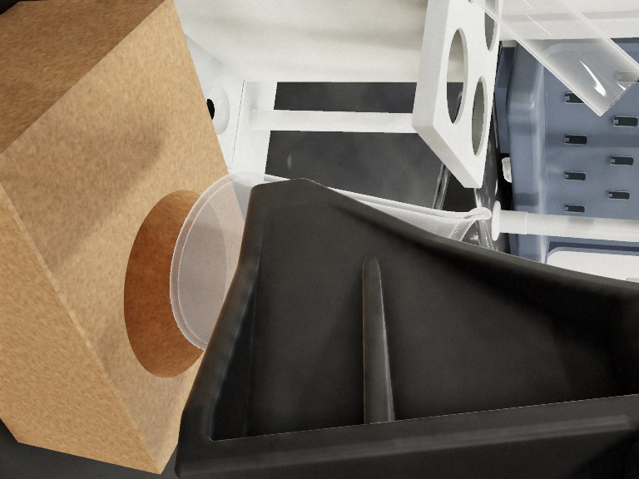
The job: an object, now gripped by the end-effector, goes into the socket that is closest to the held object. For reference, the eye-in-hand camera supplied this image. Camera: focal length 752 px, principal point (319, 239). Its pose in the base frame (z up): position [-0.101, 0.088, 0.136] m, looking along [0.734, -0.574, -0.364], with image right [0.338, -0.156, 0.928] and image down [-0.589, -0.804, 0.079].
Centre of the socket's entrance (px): (180, 283)
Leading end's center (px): (221, 258)
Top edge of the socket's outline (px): (191, 190)
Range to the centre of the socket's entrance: 17.9 cm
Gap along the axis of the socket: 7.1 mm
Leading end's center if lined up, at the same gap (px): (207, 286)
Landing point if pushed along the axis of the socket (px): (195, 255)
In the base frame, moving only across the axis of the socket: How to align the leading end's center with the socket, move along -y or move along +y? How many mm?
-y, 1.9 mm
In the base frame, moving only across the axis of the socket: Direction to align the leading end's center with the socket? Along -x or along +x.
-x
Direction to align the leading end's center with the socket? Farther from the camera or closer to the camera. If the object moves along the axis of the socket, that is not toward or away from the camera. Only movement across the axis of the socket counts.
Closer
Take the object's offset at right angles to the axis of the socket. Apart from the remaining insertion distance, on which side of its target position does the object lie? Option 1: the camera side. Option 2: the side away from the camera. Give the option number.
2
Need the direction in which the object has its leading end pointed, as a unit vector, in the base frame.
[0.15, 0.06, -0.99]
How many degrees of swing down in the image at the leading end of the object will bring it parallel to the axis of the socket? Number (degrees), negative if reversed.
8.2
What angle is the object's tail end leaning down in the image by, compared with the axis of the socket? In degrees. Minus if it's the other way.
8.2
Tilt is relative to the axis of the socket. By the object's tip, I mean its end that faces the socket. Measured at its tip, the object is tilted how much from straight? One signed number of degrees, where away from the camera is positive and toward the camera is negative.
+4.1°
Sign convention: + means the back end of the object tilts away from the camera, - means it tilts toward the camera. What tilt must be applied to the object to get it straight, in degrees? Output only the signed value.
+4.1
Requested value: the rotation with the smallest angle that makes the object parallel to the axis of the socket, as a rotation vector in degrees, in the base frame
[-3, 8, 0]
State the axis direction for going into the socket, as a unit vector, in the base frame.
[0.00, 0.00, -1.00]
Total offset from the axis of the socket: 8.6 mm
